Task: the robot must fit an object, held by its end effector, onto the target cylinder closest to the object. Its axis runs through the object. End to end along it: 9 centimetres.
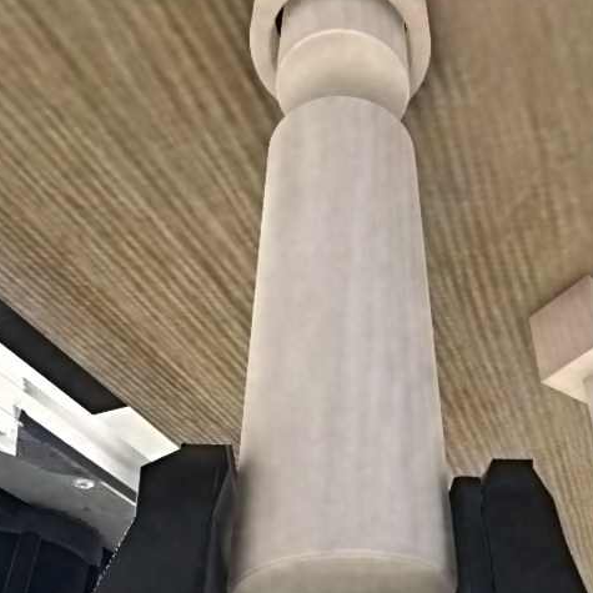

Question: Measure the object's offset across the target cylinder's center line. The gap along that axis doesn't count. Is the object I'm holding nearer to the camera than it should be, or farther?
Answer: It's farther than it should be.
